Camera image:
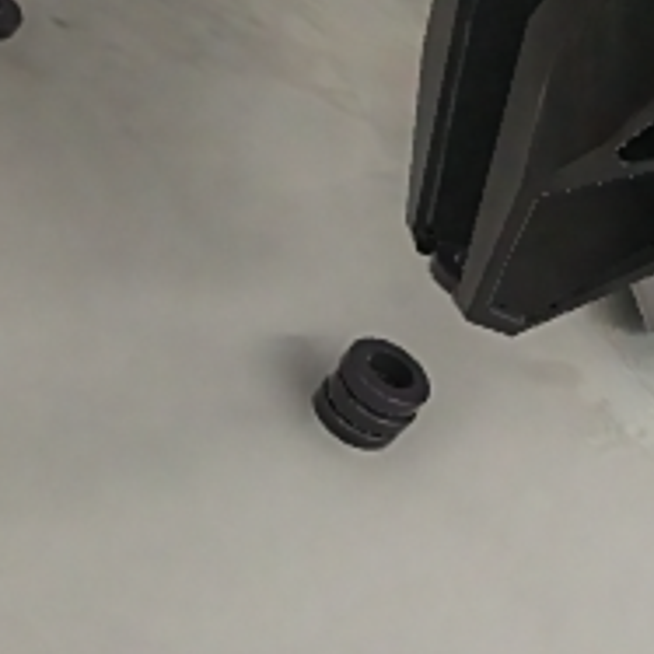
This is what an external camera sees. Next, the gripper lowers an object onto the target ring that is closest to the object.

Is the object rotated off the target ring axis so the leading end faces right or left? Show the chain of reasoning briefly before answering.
Leading end at [473, 282]
10 mm back along its center line: [513, 203]
If it were straight, that would be at [534, 216]
The difference has a component of 24.0 px left
At about 10.45 px/mm, that's 24.0 / 10.45 = 2.3 mm
Its top leans asin(2.3 / 10) = 13° that way, so its leading end points right
Answer: right

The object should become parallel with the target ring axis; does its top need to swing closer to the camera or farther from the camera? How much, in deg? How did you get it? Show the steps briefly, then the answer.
If it were straight, the object would be seen about 62° from end-on
It's seen about 61° from end-on
Its top leans 62 - 61 = 1° closer to the camera, so its leading end points farther from the camera
Answer: farther, 1°
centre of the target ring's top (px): [392, 369]
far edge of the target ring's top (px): [409, 351]
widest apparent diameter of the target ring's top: 94 px
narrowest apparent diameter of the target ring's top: 50 px
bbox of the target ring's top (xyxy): [350, 335, 431, 403]
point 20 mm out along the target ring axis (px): [510, 242]
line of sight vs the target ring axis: 58°

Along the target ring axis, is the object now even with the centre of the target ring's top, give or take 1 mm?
no
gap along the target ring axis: 14.0 mm
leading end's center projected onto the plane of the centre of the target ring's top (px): [391, 371]
